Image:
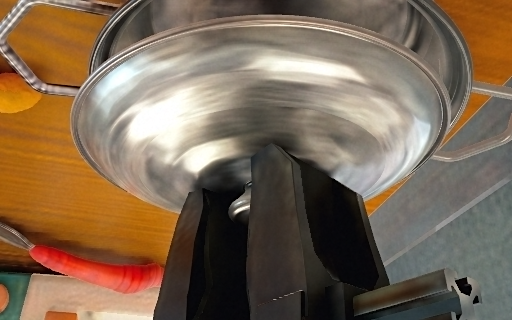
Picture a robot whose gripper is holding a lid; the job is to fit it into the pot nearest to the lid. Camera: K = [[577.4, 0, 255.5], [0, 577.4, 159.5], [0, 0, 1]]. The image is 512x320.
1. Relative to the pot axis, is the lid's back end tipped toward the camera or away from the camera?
away
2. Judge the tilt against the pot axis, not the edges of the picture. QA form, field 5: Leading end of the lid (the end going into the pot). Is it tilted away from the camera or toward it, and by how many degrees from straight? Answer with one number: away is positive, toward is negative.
-3°
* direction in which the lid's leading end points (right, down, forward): [-0.02, -0.88, 0.47]
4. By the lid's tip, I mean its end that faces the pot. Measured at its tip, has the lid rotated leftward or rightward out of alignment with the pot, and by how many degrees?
Leftward, 3°
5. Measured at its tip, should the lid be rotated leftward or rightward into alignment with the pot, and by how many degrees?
Rightward, 3°
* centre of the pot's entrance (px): (277, 108)
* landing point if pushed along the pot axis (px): (262, 108)
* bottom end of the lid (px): (261, 134)
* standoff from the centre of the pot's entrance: 9 mm
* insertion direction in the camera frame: [0.03, -0.86, 0.52]
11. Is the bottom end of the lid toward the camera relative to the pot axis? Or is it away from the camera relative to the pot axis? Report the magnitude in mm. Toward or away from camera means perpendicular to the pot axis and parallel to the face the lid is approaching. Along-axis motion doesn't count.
0 mm
